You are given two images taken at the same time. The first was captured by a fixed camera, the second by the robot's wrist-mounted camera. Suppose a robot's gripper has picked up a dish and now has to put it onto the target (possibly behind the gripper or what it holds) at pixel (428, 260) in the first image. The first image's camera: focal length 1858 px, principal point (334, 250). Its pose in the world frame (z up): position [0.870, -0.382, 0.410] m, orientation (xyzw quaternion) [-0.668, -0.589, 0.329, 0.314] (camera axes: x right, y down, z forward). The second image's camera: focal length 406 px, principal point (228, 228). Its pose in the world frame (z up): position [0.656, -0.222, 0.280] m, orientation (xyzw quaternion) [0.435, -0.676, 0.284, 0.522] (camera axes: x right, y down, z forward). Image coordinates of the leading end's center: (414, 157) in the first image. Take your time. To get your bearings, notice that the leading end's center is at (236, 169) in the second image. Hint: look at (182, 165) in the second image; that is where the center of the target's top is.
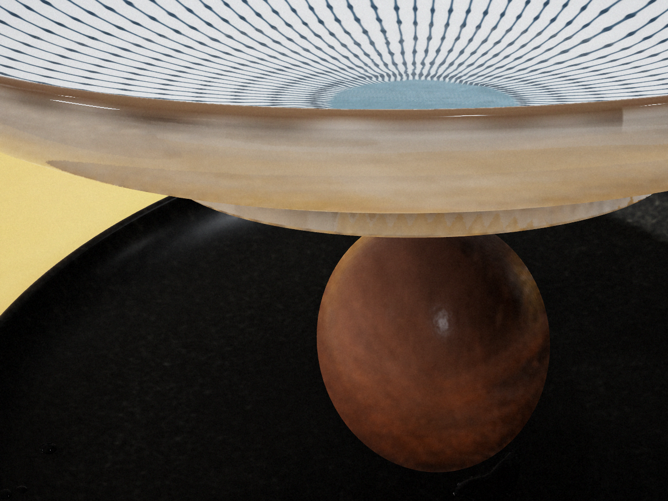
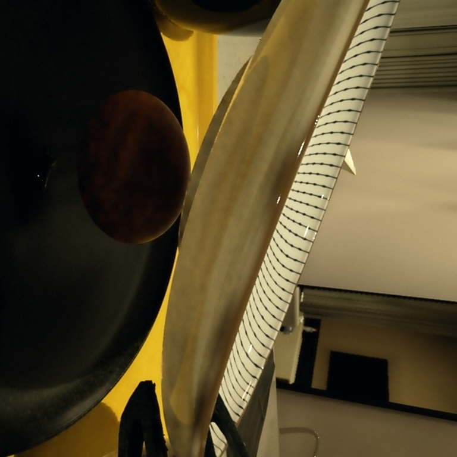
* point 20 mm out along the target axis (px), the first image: (423, 164)
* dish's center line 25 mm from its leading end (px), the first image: (417, 11)
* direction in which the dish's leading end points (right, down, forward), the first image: [0.00, 0.94, 0.34]
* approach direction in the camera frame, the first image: [0.07, 0.81, 0.59]
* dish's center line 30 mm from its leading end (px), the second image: (315, 196)
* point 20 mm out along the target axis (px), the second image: (233, 166)
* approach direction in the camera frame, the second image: [-0.95, -0.07, 0.29]
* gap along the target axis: 2.1 cm
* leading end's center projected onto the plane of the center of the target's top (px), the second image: (184, 168)
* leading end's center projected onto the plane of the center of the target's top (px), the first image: (419, 255)
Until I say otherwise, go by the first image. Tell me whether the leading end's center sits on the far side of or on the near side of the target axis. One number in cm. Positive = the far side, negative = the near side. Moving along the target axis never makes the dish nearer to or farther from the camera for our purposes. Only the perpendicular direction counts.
0.1
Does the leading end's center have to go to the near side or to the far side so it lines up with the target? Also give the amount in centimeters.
near side, 0.1 cm
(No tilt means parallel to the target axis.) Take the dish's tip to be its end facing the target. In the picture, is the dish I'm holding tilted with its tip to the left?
Yes
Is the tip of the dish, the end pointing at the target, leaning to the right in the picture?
No
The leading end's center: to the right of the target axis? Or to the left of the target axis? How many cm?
left, 0.1 cm
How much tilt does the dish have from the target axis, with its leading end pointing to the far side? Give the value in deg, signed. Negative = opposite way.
-16
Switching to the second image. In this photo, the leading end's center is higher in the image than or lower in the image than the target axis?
lower
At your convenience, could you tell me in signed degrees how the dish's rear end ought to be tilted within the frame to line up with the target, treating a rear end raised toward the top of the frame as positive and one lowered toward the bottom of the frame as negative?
+17°
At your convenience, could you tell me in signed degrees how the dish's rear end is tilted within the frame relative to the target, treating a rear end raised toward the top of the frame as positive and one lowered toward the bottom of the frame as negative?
-17°
